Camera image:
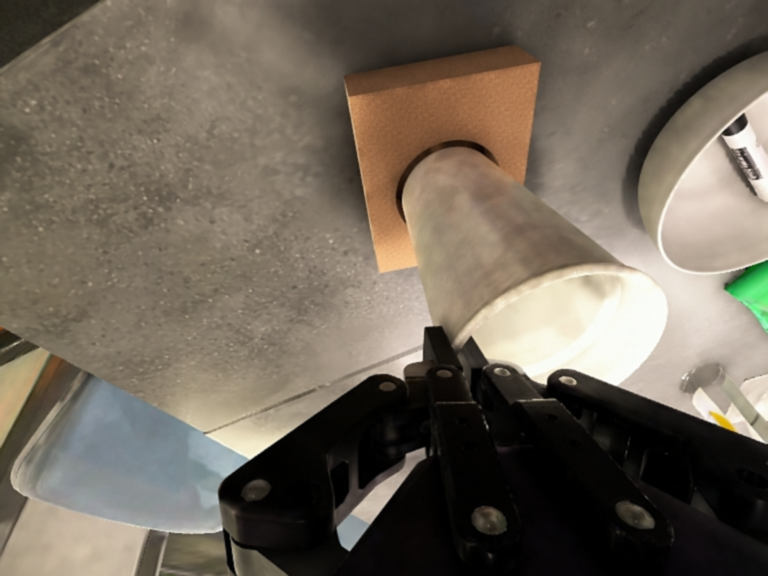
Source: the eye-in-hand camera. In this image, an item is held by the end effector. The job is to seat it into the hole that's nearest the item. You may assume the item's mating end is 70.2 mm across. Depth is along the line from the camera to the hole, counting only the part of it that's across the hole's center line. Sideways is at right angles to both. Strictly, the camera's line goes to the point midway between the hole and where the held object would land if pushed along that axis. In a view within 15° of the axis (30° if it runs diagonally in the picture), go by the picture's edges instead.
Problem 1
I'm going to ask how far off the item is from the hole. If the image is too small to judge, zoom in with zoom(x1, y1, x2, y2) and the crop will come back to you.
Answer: zoom(330, 150, 690, 510)
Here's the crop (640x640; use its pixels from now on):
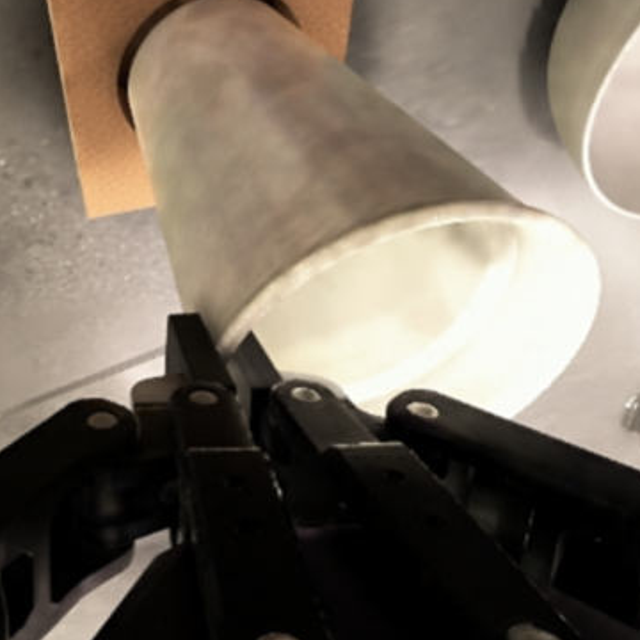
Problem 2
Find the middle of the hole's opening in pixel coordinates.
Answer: (211, 75)
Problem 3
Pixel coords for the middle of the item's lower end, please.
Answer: (210, 77)
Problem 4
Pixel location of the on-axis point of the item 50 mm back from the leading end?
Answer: (254, 145)
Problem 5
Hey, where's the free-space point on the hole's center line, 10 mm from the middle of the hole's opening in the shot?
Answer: (218, 89)
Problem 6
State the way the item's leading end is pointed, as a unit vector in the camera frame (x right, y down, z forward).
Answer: [-0.17, -0.63, 0.76]
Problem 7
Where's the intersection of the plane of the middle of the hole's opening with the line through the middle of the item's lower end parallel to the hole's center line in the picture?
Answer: (209, 74)
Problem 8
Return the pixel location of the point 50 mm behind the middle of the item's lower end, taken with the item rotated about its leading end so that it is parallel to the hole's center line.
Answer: (250, 155)
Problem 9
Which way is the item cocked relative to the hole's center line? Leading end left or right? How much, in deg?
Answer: left, 3°
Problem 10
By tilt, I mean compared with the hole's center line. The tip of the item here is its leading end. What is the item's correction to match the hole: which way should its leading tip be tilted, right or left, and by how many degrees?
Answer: Right, 3 degrees
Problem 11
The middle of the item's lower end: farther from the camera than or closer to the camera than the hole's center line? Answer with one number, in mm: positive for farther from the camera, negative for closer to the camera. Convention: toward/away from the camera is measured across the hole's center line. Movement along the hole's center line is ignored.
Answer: -1
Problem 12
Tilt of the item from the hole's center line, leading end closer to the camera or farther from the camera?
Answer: farther
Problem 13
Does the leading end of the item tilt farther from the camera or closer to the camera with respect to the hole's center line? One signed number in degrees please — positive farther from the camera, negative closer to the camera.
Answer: 3
